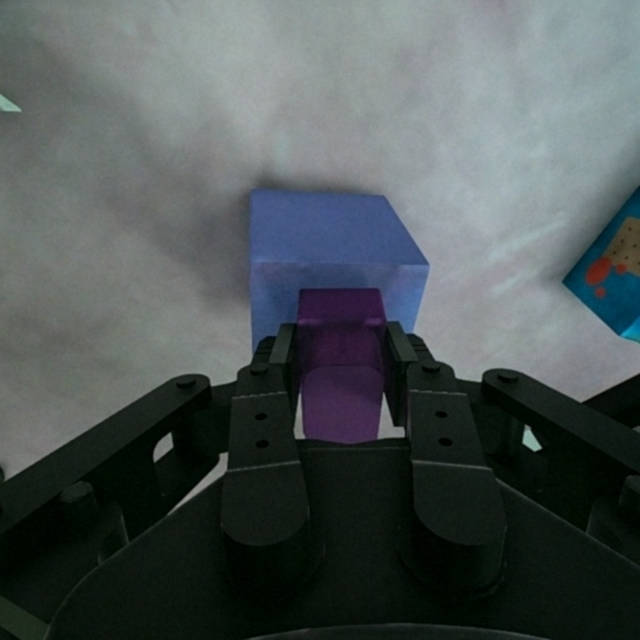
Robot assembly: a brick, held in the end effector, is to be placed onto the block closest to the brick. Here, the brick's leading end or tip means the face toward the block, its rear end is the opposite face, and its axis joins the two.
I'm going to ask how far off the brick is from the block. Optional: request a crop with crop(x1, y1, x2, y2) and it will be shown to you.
crop(140, 160, 460, 480)
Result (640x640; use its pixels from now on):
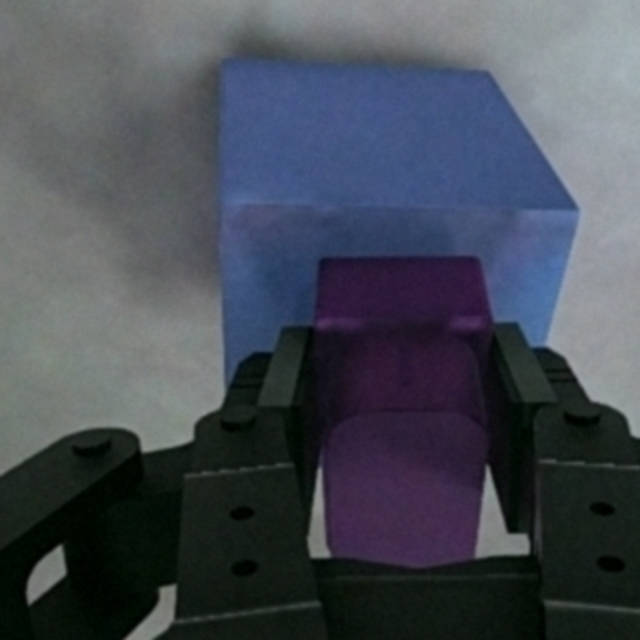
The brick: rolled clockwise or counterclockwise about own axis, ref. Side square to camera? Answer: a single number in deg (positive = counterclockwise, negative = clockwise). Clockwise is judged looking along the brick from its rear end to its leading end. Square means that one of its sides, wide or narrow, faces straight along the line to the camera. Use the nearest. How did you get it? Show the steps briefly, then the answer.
Across its leading end, its midline runs from [323, 385] to [470, 384]
Square to the camera, that would run from [323, 388] to [470, 381]
So it's rolled about 3° clockwise
Final answer: -3
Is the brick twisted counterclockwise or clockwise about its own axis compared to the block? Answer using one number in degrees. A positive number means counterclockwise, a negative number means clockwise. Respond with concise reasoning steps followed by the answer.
Across its leading end, its midline runs from [323, 385] to [470, 384]
Matched to the block, that would run from [323, 380] to [469, 388]
So it's rolled about 5° counterclockwise
Final answer: 5
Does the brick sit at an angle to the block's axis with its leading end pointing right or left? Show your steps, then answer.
Leading end at [396, 384]
30 mm back along its center line: [402, 499]
If it were straight, that would be at [424, 498]
The difference has a component of 21.2 px left
At about 5.69 px/mm, that's 21.2 / 5.69 = 3.7 mm
Its rear end leans asin(3.7 / 30) = 7° that way, so its leading end points right
Final answer: Right
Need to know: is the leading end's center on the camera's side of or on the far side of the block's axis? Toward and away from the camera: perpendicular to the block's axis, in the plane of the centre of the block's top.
Far side
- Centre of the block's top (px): [389, 351]
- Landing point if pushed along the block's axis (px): [392, 366]
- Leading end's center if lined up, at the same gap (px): [393, 369]
